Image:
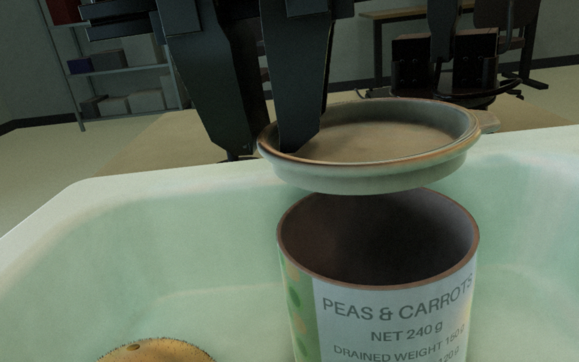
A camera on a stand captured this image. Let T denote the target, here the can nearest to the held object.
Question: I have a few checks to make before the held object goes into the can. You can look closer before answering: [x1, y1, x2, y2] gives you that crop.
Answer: [200, 22, 540, 362]
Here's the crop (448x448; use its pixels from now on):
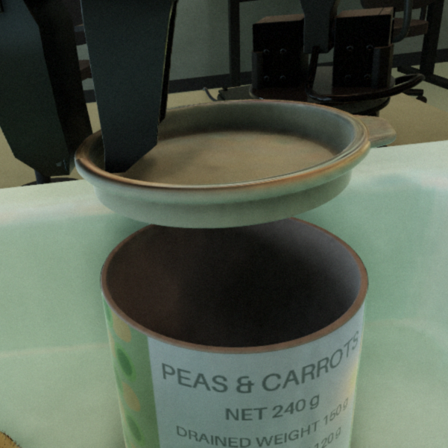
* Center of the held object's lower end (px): [216, 172]
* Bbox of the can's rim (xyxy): [106, 211, 360, 345]
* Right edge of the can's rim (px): [357, 263]
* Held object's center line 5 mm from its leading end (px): [214, 152]
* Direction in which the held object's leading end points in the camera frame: [0.13, 0.90, 0.41]
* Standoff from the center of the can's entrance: 22.4 mm
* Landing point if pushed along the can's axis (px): [218, 253]
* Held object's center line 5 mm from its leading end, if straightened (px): [215, 152]
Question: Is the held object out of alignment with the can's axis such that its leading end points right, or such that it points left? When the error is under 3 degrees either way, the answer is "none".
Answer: none
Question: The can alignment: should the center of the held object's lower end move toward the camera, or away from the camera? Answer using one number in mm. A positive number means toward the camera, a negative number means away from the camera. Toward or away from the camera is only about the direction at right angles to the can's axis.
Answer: 5.2
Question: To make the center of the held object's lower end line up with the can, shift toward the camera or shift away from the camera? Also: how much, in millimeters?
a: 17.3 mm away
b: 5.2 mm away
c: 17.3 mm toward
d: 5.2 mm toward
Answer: d
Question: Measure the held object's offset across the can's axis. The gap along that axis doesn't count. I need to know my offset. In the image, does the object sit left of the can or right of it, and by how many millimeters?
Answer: Left of it, 1.8 mm
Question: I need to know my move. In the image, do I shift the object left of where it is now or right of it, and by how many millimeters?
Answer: Right of it, 1.8 mm
